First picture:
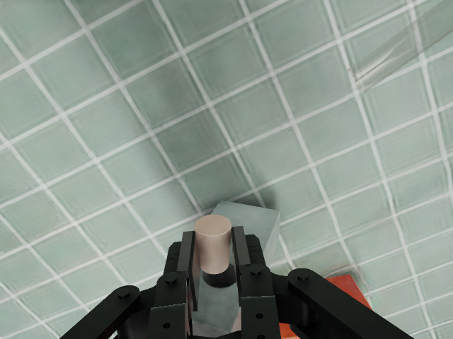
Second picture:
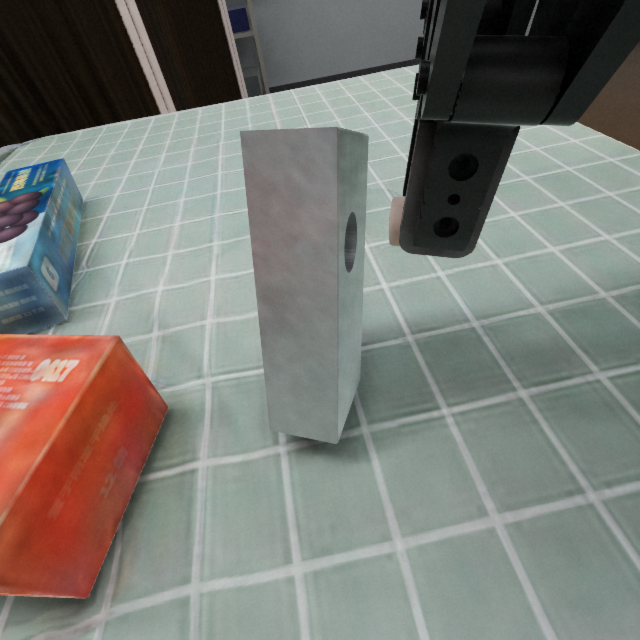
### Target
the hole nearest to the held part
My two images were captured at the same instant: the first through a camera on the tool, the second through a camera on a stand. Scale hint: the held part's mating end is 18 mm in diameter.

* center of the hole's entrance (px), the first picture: (220, 274)
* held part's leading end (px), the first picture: (214, 264)
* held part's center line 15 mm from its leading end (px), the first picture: (213, 242)
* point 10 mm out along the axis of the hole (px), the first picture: (220, 261)
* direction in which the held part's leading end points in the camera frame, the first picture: [0.01, 0.89, 0.46]
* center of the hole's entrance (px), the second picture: (351, 242)
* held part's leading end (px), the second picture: (391, 221)
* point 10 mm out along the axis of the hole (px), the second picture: (378, 244)
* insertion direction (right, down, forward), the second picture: [-0.96, -0.11, 0.27]
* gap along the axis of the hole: 13.9 mm
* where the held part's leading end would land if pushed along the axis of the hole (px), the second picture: (351, 220)
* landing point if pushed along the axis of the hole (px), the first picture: (215, 283)

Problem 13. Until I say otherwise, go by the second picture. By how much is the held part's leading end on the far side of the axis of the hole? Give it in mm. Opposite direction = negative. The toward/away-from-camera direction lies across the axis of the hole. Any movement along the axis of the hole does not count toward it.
-1.1

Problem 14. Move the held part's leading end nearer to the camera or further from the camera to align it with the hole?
further

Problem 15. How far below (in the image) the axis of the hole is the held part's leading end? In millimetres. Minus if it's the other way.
-7.8

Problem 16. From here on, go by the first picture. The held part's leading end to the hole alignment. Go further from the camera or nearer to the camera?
further
